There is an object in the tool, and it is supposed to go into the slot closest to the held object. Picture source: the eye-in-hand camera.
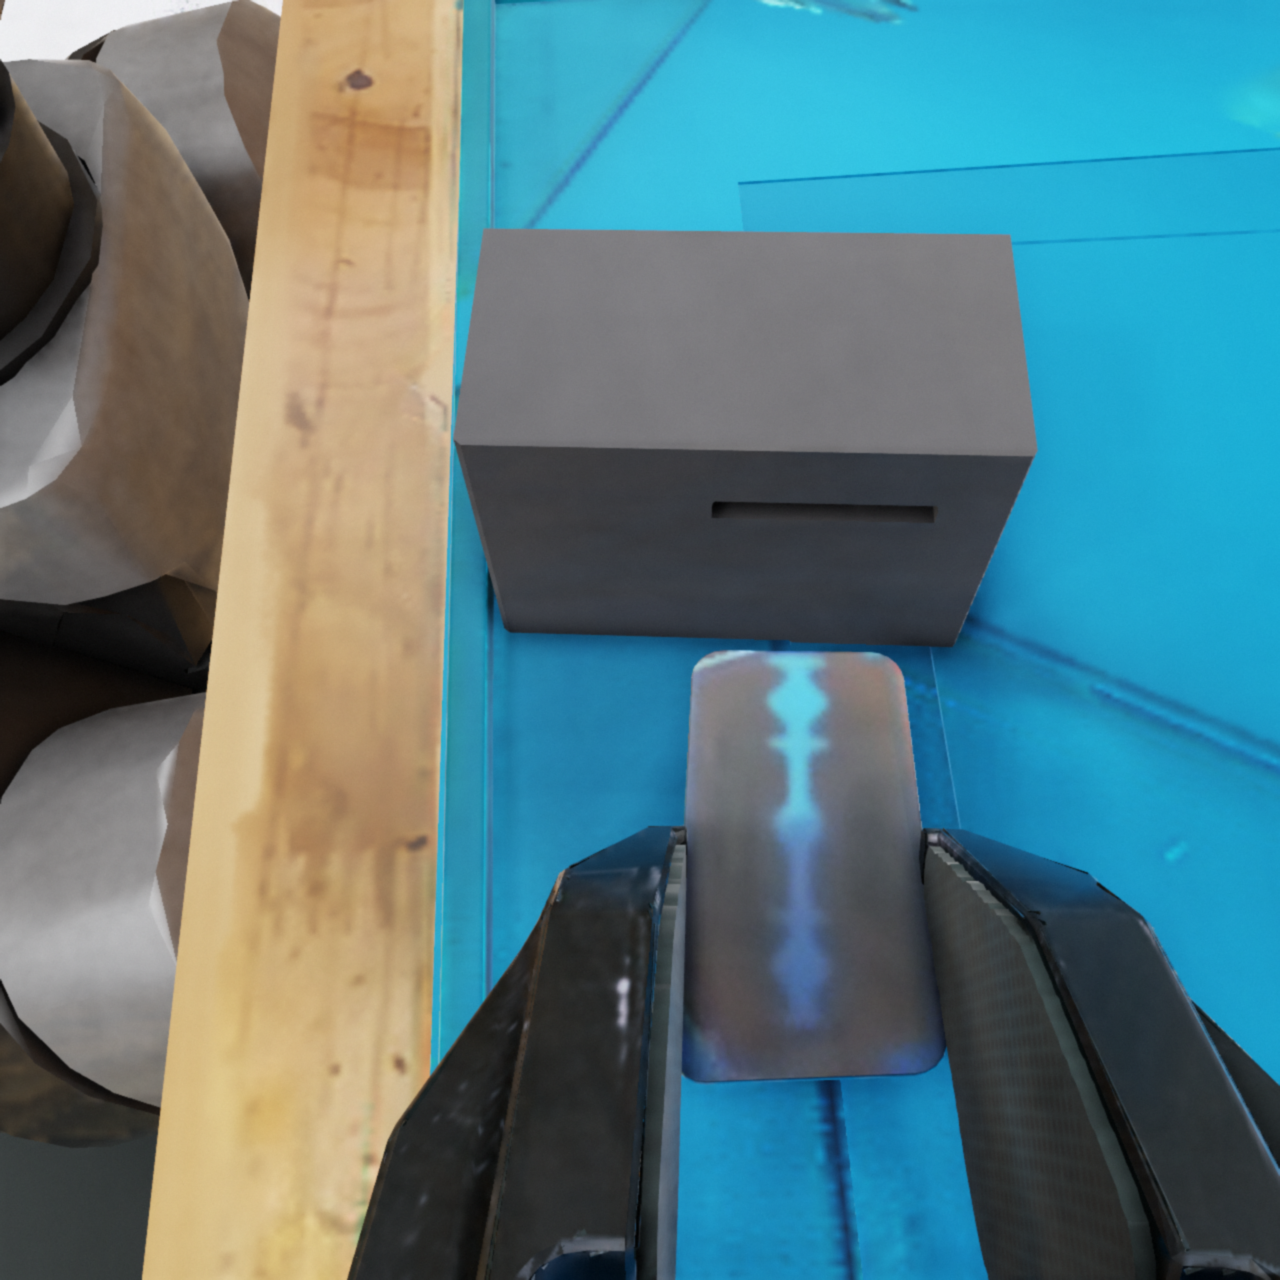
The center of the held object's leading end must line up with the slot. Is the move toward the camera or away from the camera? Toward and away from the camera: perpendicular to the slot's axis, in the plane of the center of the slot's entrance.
away
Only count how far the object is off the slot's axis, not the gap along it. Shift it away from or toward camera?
Away
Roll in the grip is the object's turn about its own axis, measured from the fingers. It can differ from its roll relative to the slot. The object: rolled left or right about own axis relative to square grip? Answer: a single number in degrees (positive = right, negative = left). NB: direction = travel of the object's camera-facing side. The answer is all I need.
0
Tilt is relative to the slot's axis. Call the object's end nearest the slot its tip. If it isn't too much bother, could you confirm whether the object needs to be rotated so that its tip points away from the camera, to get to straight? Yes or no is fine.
No
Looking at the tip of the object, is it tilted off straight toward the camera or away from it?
Away
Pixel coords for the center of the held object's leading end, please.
[797, 651]
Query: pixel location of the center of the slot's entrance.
[823, 512]
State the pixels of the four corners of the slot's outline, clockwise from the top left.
[712, 501], [939, 506], [934, 523], [711, 518]
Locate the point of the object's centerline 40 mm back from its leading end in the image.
[803, 1073]
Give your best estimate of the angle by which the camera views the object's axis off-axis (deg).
60°
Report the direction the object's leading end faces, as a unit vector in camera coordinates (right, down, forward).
[0.05, -0.86, 0.51]
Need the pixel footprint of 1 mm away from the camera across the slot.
5.1
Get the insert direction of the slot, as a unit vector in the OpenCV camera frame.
[0.05, -0.89, 0.46]
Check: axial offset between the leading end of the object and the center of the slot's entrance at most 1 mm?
no
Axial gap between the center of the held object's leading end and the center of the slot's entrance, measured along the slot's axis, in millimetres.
19 mm
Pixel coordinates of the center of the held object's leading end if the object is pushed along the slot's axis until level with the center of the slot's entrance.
[795, 493]
